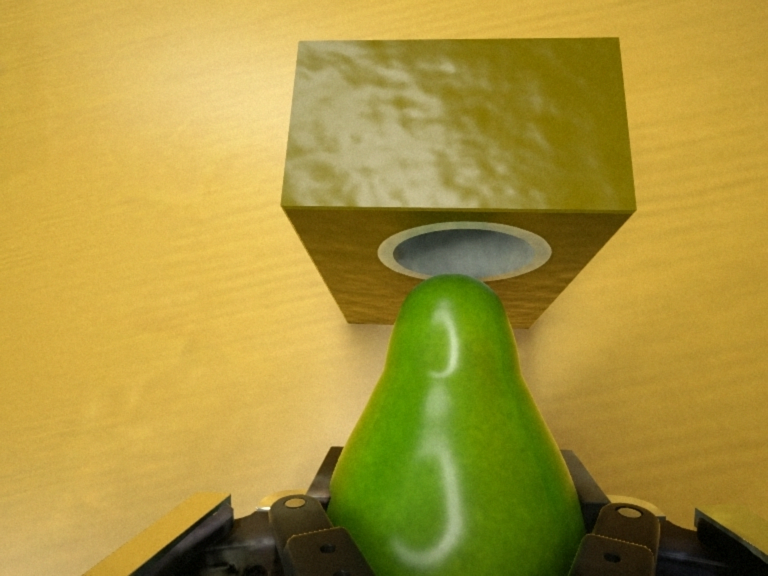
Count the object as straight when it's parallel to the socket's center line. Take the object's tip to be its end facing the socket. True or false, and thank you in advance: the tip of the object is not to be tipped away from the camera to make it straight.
False

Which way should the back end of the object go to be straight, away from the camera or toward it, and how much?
Toward the camera, 7 degrees.

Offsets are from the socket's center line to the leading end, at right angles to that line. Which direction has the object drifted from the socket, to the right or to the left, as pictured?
It has drifted to the left.

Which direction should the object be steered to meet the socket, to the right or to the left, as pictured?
It should be steered to the right.

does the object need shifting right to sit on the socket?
yes

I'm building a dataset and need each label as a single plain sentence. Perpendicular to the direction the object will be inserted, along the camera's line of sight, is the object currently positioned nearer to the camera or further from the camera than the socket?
It is positioned further from the camera.

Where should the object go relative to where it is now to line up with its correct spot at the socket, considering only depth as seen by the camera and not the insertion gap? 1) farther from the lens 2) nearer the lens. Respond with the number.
2
